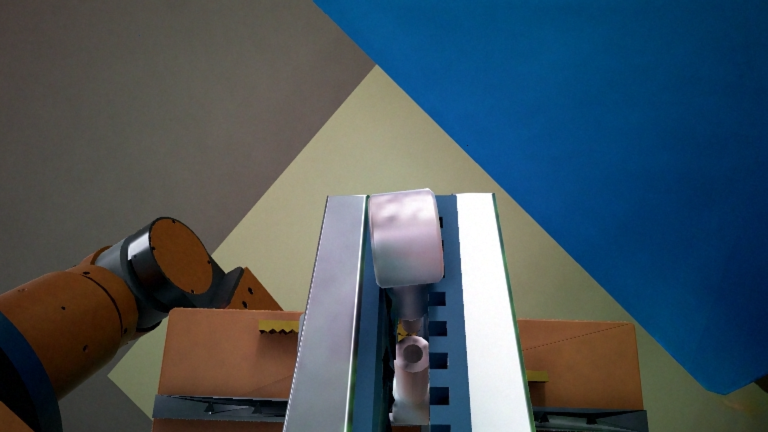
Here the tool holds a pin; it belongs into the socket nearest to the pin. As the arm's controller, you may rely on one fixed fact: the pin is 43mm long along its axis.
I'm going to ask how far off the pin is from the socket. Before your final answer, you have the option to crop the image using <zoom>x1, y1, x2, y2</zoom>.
<zoom>290, 210, 510, 430</zoom>
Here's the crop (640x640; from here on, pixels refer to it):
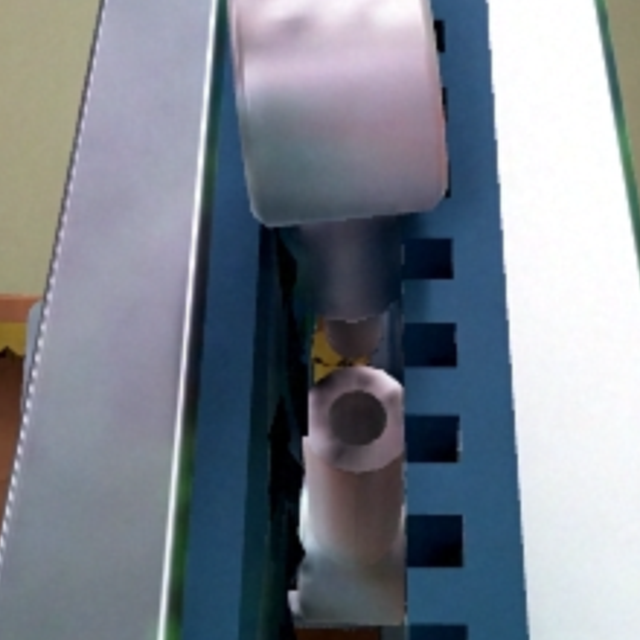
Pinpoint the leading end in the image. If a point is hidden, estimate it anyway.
[353, 333]
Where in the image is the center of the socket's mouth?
[357, 418]
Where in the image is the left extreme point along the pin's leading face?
[325, 328]
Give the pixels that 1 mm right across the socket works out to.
17.5
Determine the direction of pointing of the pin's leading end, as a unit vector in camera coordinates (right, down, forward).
[0.06, 0.41, 0.91]
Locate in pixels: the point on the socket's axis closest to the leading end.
[360, 400]
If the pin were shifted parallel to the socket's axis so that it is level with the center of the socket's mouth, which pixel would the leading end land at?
[350, 352]
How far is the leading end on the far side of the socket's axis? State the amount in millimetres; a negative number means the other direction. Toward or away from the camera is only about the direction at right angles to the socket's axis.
4
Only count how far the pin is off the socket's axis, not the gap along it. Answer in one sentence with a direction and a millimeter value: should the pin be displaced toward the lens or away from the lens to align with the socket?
It should be displaced 4 mm toward the lens.
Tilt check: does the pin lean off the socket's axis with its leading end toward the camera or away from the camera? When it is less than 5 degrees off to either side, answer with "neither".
away
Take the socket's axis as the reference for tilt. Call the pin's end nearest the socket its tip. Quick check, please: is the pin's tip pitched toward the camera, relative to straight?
No
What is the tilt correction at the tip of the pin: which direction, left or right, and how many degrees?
Left, 3°
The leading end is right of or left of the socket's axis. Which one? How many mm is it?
1 mm left
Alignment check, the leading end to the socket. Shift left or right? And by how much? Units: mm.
1 mm right
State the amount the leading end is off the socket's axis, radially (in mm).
4
